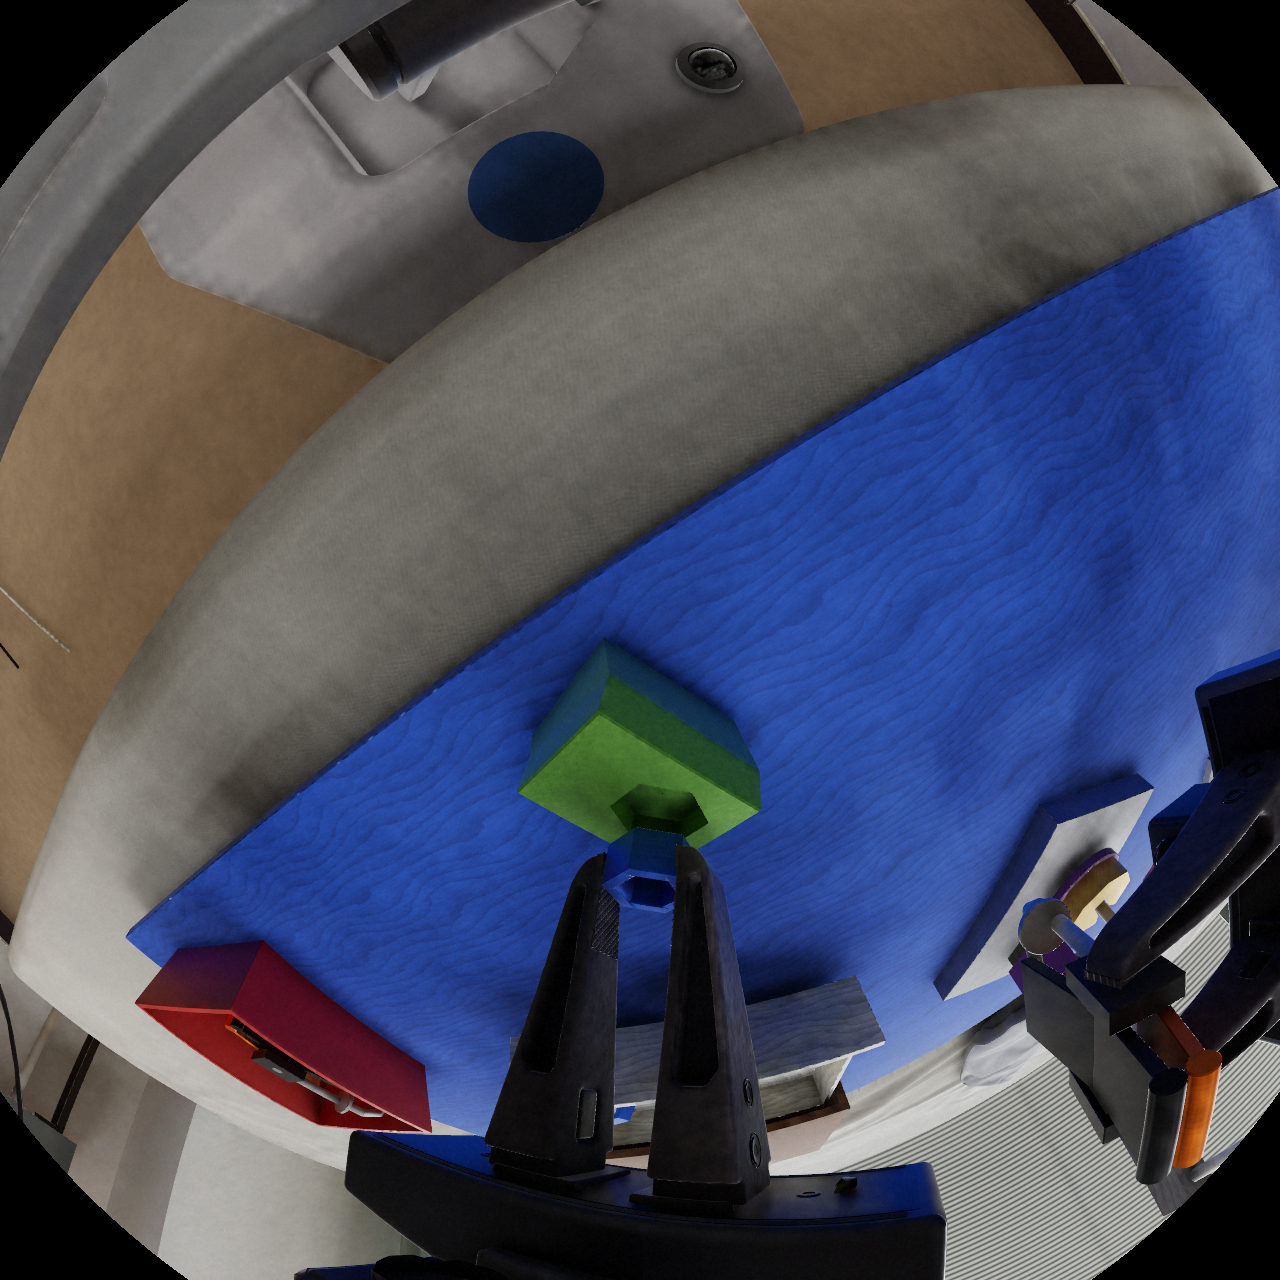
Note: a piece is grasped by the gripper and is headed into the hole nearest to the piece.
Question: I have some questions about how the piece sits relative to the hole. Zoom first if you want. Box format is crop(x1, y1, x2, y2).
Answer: crop(530, 750, 740, 960)
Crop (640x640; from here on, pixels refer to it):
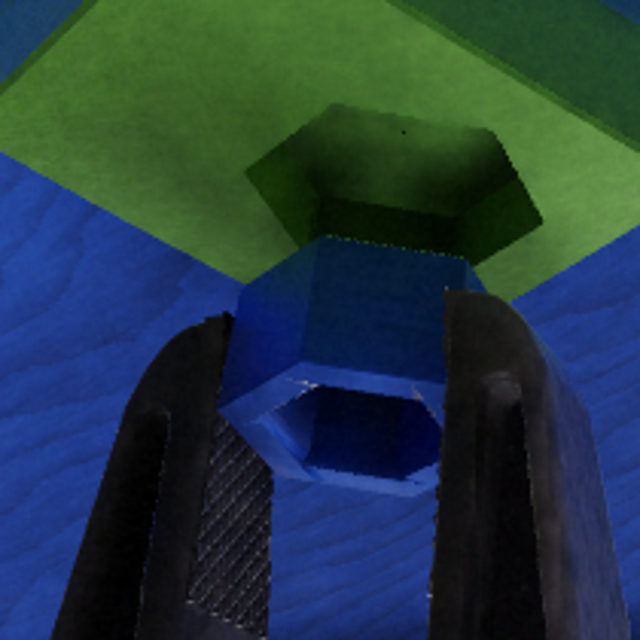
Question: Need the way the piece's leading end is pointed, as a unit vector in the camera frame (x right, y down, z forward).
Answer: [0.13, -0.56, 0.82]
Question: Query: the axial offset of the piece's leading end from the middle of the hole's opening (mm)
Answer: 7.1
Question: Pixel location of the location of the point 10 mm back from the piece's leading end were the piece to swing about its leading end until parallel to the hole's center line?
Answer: [362, 413]
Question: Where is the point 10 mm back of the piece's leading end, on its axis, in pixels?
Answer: [362, 413]
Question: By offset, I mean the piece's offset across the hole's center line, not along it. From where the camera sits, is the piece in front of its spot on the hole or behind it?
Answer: behind
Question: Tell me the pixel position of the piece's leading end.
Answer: [377, 310]
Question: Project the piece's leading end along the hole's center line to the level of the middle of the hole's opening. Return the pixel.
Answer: [387, 243]
